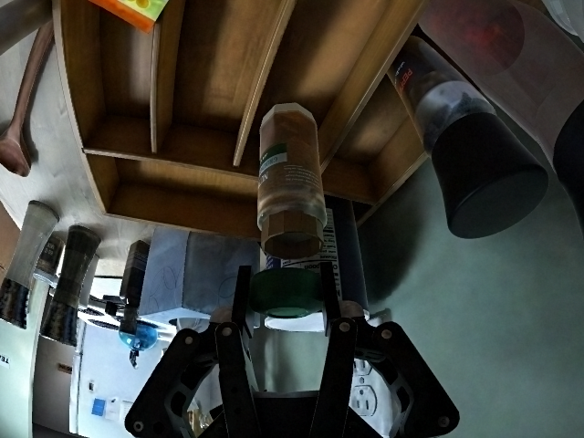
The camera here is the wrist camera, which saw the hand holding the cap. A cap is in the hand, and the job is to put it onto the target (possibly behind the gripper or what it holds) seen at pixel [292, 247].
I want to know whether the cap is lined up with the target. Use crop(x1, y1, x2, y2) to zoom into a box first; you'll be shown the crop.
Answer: crop(220, 200, 360, 340)
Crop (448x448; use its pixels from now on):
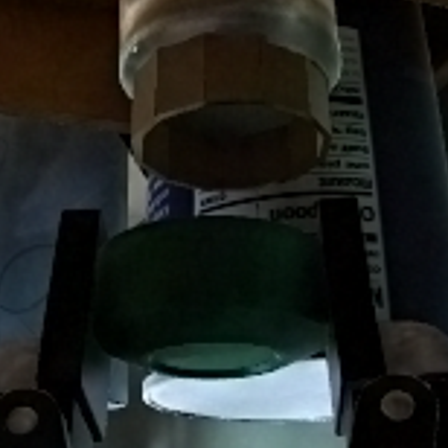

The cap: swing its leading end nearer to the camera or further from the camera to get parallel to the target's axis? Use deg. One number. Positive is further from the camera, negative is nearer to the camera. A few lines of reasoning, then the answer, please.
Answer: If it were straight, the cap would be seen about 70° from end-on
It's seen about 69° from end-on
Its tail end leans 70 - 69 = 1° nearer to the camera, so its leading end points further from the camera
=> -1

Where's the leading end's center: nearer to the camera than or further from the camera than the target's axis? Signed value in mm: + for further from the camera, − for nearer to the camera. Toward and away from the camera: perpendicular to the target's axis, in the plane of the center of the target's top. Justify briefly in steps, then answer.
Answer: Leading end at (212, 261), target at (230, 150)
Gap along the axis ≈ 16.7 mm
Pushed straight on, it lands at (210, 176)
Its miss has a component of 25.2 px further from the camera
Scale that way ≈ 2.48 px/mm
Offset = 25.2 / 2.48 = 10.2 mm
=> +10.2

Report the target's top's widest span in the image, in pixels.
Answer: 199

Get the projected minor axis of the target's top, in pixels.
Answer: 92

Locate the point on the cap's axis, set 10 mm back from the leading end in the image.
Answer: (213, 314)

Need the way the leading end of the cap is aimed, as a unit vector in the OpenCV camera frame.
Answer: [-0.02, -0.82, 0.57]

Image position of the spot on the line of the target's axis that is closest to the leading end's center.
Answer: (233, 239)
